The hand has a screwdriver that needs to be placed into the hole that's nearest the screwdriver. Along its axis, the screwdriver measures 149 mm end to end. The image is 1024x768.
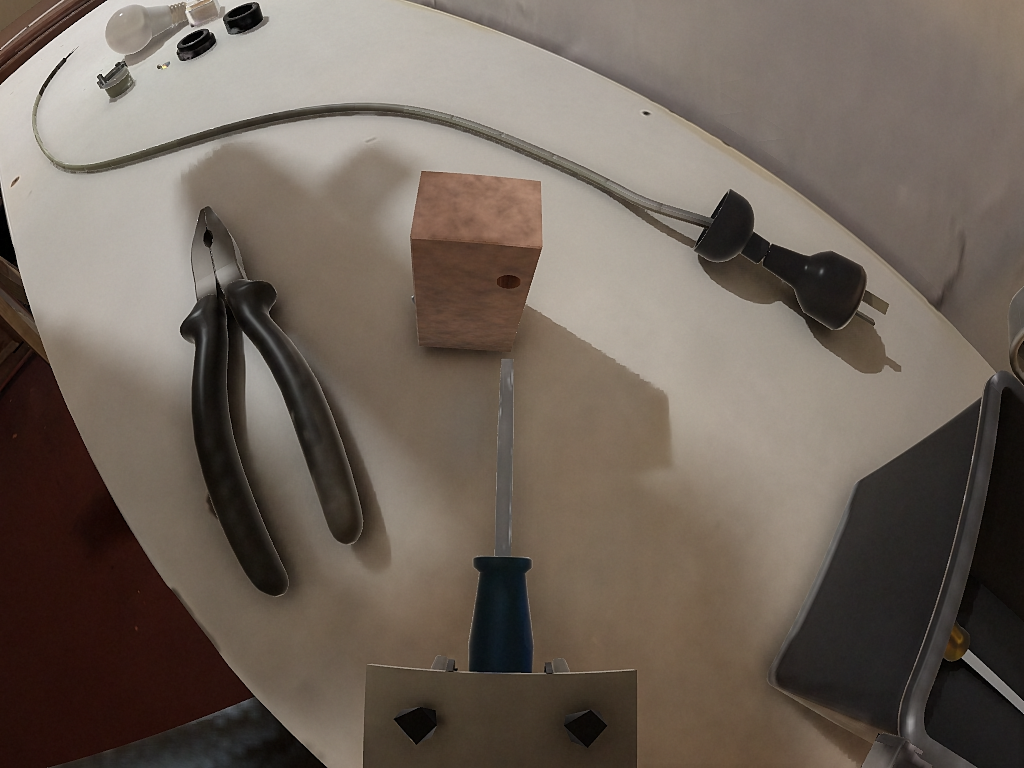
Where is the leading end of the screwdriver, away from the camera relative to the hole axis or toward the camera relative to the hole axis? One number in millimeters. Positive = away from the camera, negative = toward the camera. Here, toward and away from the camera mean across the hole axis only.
6.0

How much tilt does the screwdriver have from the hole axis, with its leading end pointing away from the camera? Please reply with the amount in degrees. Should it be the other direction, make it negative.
-1

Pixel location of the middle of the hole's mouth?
(508, 282)

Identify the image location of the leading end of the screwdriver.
(507, 359)

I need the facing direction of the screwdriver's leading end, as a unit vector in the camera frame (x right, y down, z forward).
[0.02, -0.93, 0.36]

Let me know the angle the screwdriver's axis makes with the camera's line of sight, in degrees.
66 degrees

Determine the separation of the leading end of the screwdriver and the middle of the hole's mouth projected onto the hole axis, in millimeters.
27.5 mm

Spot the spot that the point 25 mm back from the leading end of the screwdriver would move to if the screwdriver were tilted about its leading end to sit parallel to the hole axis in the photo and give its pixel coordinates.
(505, 429)

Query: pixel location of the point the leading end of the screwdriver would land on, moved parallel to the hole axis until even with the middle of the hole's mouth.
(508, 291)
